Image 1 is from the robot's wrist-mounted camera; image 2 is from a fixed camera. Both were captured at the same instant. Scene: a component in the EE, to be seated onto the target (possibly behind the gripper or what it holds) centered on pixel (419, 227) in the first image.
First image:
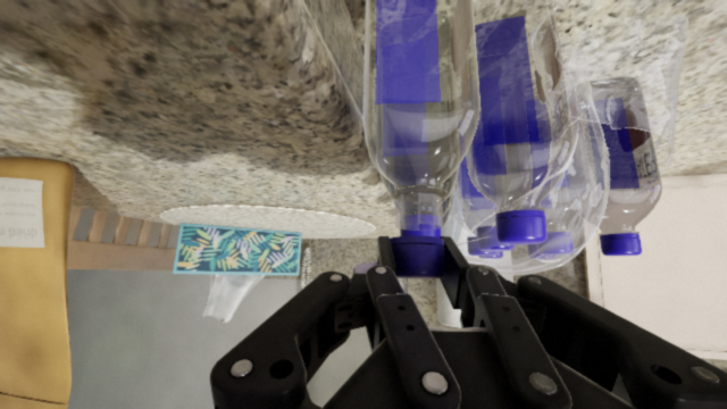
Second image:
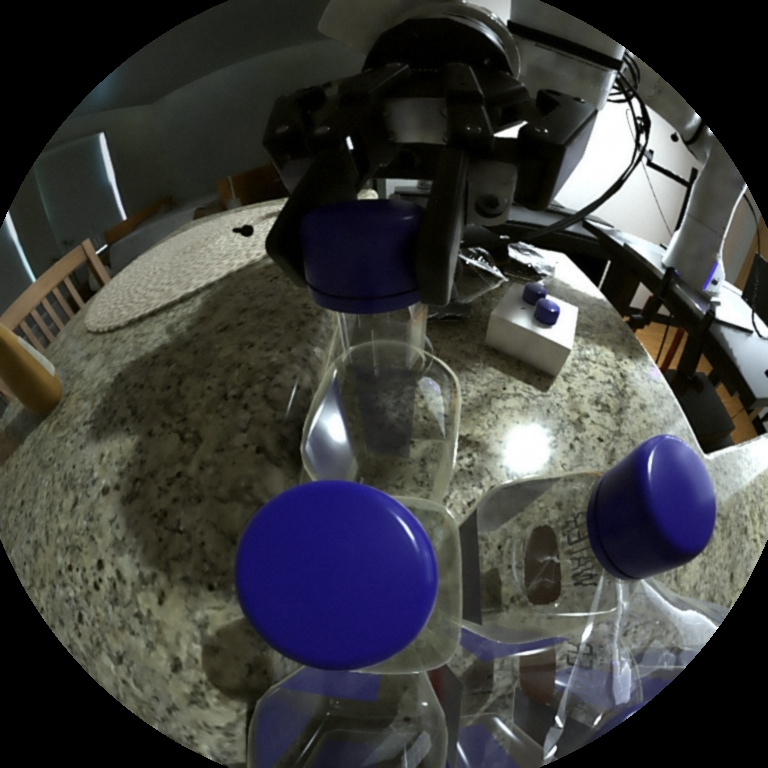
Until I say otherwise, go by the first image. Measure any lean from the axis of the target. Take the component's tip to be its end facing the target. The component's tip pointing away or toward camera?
away
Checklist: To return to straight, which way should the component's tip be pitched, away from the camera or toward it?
The tip should be pitched 3.3° toward the camera.
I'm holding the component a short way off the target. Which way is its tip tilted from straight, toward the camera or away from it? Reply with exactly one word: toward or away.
away
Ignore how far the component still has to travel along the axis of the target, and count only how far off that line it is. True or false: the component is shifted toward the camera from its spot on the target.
False
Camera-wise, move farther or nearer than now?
Nearer
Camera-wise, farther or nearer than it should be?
Farther
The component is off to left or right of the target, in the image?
Left
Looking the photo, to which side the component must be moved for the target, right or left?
Right
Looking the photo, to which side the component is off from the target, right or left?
Left
